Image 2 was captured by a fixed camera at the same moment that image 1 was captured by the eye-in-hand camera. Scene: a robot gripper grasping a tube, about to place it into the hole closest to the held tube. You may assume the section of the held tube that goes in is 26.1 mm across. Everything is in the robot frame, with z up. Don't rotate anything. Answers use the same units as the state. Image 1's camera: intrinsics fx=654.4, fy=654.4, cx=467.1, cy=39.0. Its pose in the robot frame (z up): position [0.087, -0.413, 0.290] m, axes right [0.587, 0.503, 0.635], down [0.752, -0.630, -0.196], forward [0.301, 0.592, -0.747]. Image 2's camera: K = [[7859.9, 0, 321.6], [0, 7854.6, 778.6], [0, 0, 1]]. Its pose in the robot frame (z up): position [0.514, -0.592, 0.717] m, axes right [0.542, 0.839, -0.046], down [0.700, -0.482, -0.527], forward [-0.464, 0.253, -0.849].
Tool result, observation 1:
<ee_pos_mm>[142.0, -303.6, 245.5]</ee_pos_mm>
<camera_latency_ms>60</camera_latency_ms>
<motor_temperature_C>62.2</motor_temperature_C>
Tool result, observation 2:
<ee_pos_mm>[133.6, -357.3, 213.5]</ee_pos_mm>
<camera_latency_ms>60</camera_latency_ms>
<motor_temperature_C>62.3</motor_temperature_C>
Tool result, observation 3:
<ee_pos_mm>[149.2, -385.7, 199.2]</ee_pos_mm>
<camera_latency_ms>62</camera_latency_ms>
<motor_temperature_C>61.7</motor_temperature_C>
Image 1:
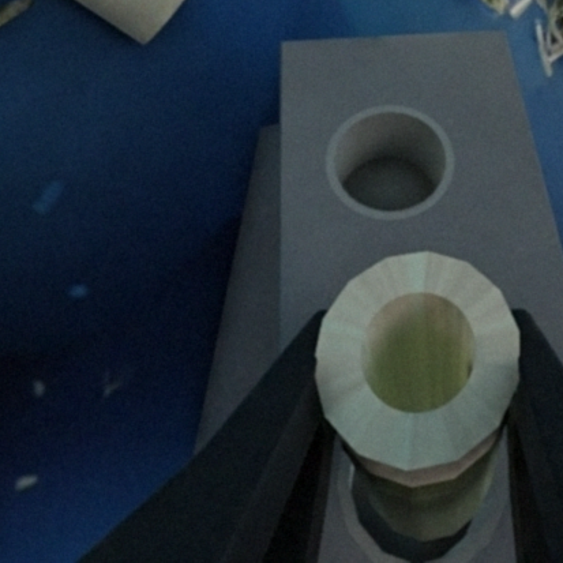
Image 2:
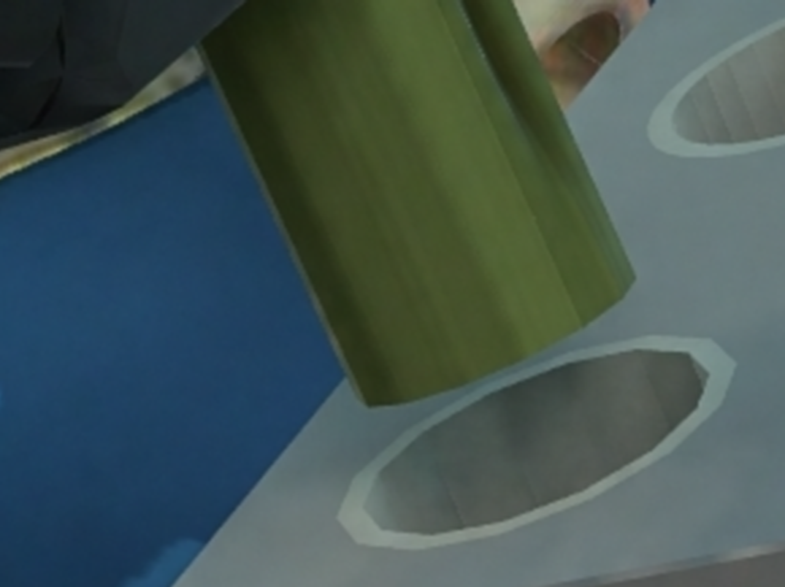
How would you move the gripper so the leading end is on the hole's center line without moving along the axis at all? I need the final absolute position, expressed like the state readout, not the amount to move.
[149.3, -386.1, 199.3]

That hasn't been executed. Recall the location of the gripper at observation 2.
[133.6, -357.3, 213.5]
